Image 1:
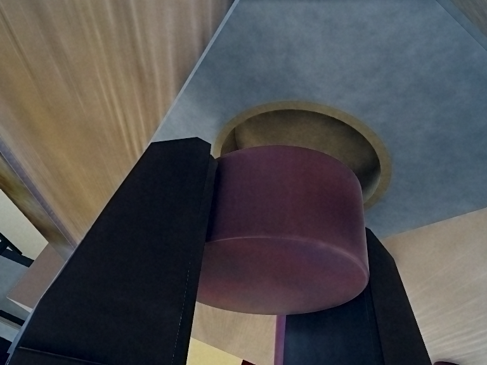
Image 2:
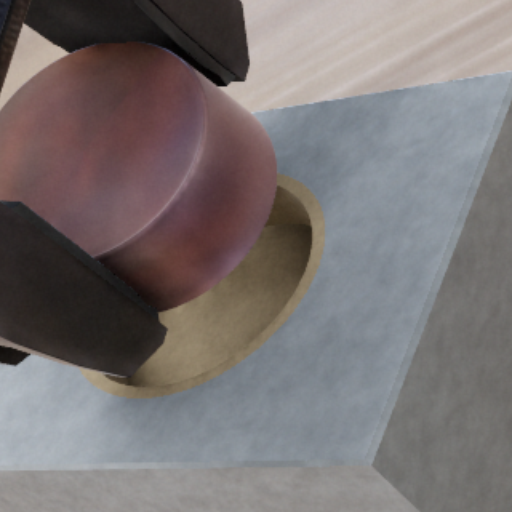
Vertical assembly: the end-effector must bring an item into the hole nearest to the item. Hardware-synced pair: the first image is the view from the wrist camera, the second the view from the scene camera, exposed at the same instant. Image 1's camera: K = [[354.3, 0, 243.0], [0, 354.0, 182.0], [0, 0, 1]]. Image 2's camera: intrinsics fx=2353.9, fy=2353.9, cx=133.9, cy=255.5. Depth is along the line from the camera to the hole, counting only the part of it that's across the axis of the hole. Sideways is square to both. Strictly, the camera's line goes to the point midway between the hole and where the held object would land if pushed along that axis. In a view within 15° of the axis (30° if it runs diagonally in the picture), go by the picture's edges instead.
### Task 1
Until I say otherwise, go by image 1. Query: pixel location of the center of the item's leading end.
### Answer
(267, 204)
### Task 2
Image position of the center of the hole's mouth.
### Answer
(292, 173)
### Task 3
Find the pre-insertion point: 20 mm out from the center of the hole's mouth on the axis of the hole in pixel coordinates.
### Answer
(266, 244)
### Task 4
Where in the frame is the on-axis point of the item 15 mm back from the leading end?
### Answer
(260, 272)
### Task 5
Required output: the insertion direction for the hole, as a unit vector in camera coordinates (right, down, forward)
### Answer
[0.35, -0.75, 0.56]
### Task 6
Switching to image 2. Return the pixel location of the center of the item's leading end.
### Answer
(159, 204)
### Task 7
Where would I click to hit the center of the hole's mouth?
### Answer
(193, 282)
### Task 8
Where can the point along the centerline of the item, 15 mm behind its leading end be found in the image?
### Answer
(94, 158)
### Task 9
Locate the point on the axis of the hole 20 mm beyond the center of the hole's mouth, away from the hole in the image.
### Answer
(107, 199)
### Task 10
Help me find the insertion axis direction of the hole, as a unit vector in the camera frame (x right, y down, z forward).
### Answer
[0.61, 0.58, 0.54]
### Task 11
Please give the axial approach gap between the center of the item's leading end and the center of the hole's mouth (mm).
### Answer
13.1 mm
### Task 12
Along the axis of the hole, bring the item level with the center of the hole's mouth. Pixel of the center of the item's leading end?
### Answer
(214, 258)
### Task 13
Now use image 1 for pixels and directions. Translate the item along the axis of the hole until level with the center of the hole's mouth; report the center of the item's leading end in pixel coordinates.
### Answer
(284, 160)
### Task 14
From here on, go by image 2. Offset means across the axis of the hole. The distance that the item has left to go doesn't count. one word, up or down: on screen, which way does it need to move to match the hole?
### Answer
down
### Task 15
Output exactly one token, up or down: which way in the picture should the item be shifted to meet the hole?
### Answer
down
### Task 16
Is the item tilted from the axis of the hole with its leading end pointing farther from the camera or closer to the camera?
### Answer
Farther
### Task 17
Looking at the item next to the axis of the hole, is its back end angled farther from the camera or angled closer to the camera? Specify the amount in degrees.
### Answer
Closer, 12°
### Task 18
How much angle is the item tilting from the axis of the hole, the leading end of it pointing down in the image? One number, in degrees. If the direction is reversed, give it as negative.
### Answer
-6
